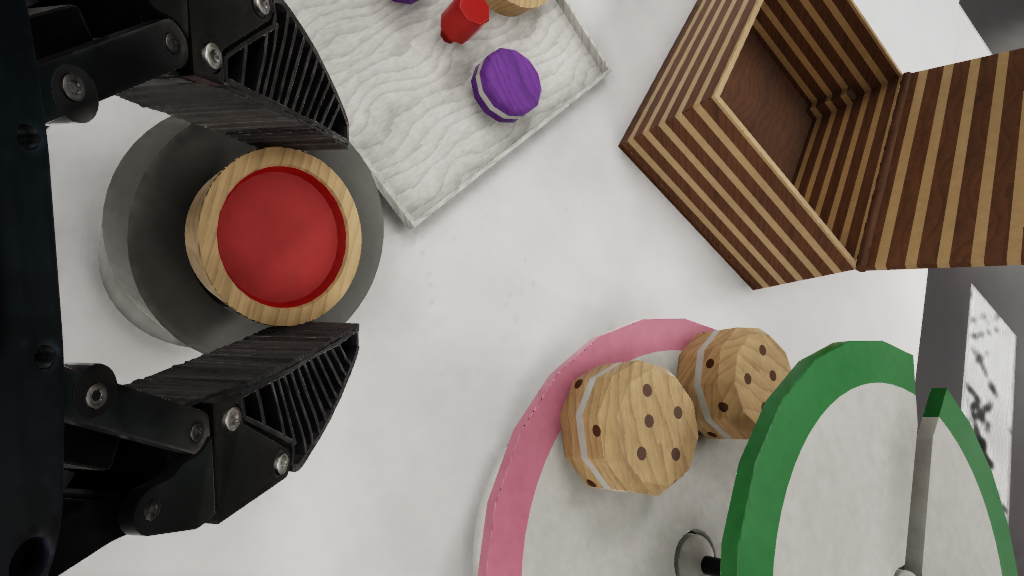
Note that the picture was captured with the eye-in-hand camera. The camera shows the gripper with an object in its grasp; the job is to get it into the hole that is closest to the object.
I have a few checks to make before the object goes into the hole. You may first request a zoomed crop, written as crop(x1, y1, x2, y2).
crop(0, 40, 470, 510)
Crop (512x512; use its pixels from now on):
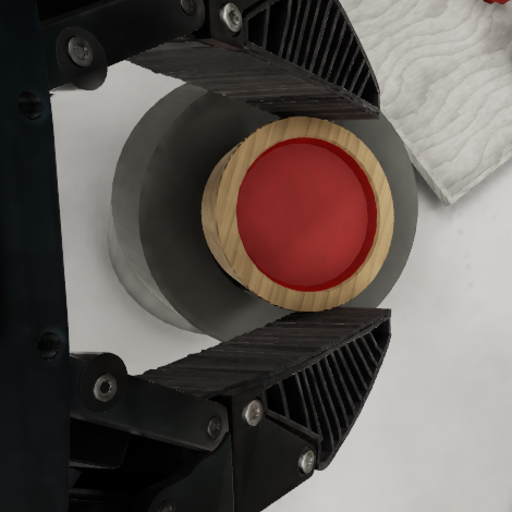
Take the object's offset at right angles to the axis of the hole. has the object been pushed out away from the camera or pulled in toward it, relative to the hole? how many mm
pulled in toward the camera, 9 mm
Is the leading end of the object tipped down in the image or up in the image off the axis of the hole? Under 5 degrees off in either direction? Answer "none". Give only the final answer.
down
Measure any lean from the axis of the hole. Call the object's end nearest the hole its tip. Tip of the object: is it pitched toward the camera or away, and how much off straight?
Toward, 2°
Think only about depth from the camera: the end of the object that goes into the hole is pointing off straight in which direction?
Toward the camera
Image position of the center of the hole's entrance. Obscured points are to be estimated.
x=298, y=216
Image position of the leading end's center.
x=281, y=215
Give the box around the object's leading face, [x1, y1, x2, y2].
[199, 135, 350, 294]
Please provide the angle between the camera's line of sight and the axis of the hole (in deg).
26 degrees
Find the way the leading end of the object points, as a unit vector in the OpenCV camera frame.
[-0.77, -0.05, 0.64]
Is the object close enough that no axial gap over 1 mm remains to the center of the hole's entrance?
no
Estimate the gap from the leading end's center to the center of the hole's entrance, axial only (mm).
10 mm
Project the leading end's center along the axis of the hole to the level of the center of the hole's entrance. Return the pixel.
x=267, y=210
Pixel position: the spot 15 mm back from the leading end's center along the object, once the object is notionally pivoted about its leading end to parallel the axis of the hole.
x=305, y=224
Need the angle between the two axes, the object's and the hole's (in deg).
11 degrees
